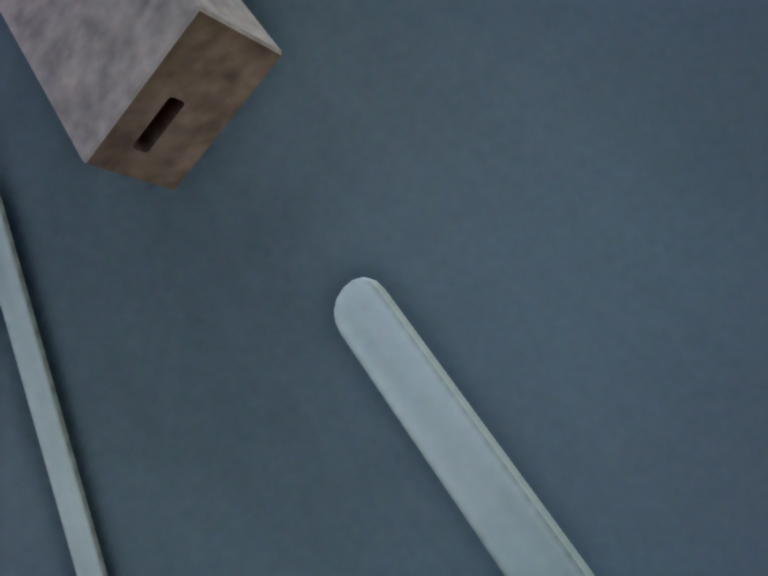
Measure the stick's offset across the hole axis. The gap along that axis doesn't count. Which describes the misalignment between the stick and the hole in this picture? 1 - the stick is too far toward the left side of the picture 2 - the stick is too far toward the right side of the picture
2
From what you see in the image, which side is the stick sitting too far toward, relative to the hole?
The right
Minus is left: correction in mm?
-7 mm
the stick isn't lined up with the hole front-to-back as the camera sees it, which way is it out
back, away from the camera
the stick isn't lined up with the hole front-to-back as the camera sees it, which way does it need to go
forward, toward the camera
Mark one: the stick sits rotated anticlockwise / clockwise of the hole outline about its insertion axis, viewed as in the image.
anticlockwise
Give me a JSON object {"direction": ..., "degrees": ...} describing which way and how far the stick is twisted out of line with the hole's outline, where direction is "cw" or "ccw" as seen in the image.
{"direction": "ccw", "degrees": 7.7}
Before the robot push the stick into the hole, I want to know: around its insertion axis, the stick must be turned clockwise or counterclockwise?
Clockwise
